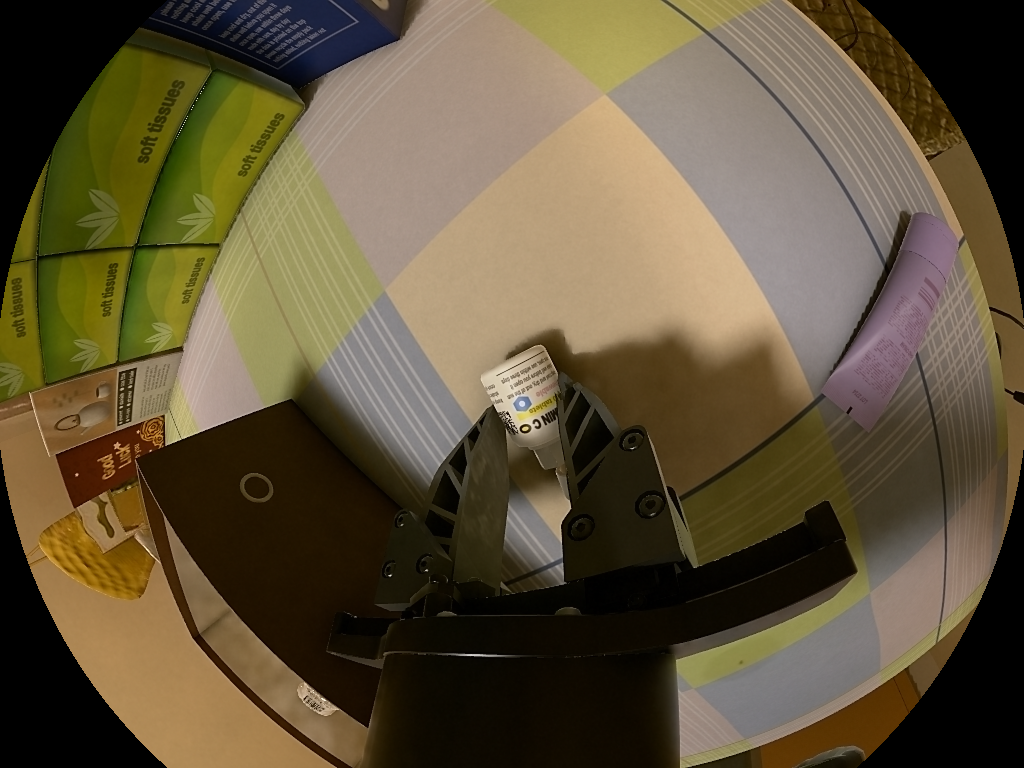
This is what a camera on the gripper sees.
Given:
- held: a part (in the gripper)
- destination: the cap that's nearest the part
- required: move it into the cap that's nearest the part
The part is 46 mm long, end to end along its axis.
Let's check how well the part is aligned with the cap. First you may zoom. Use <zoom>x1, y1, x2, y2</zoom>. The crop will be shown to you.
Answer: <zoom>480, 340, 690, 550</zoom>
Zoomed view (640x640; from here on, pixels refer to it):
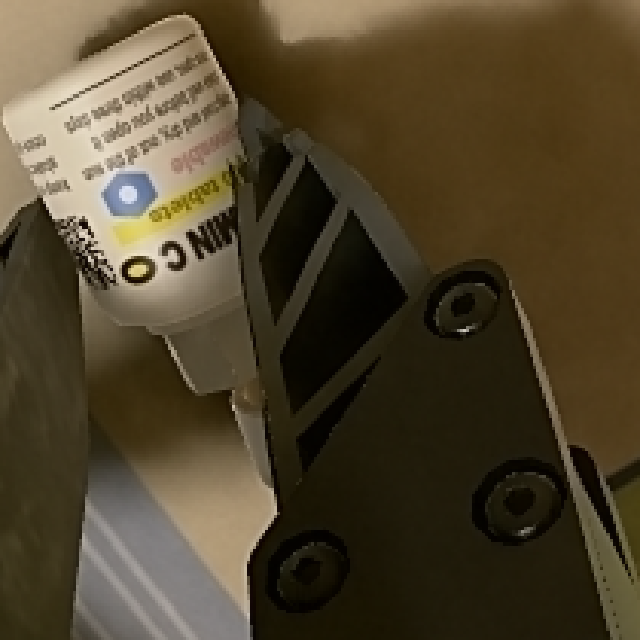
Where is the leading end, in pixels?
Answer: (246, 359)
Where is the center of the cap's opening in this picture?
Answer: (308, 373)
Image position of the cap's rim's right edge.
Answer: (374, 350)
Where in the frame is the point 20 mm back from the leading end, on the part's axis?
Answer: (180, 231)
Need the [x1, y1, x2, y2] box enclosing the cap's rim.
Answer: [242, 342, 375, 407]
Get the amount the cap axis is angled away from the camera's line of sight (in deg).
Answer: 68
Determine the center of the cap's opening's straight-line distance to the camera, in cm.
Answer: 15.2 cm
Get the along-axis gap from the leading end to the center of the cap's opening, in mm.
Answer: 6
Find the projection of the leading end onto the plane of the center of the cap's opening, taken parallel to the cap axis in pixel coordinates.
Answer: (258, 396)
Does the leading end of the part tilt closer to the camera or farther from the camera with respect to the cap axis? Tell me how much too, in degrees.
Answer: 1° closer
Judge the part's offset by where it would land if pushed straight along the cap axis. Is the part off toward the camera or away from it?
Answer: toward
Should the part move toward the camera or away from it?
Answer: away
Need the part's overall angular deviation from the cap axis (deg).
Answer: 8
